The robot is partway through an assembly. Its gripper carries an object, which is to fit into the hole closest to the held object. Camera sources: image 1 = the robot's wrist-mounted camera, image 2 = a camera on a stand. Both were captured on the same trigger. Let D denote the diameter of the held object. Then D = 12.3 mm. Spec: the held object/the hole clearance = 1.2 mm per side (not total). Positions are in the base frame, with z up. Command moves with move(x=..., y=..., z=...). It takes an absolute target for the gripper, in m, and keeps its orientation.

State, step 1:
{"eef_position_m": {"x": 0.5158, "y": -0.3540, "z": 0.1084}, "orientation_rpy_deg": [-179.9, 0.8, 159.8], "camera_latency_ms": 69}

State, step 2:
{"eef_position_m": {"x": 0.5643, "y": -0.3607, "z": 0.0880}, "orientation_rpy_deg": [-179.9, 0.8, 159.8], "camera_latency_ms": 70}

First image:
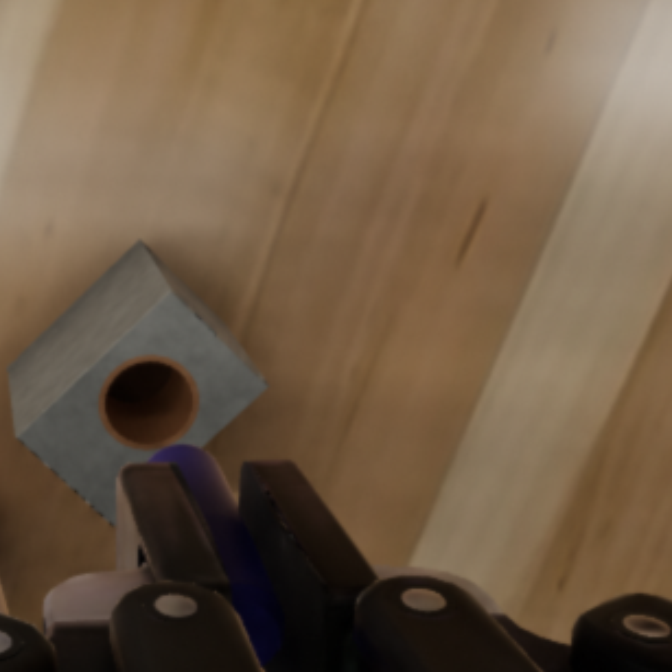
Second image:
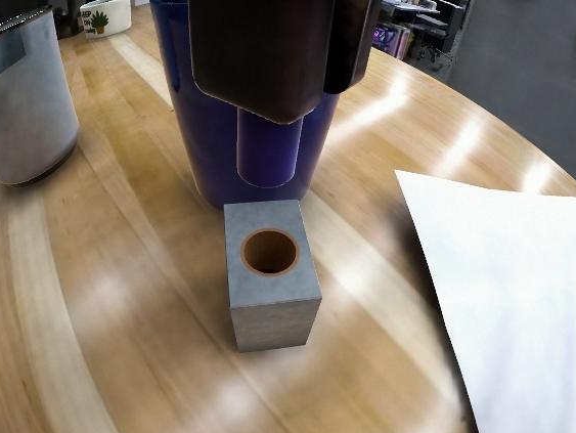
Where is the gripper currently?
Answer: {"x": 0.5643, "y": -0.3607, "z": 0.0880}
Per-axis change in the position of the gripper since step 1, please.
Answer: {"x": 0.0485, "y": -0.0067, "z": -0.0204}
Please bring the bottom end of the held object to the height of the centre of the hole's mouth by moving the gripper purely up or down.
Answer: move(x=0.5643, y=-0.3607, z=0.0593)
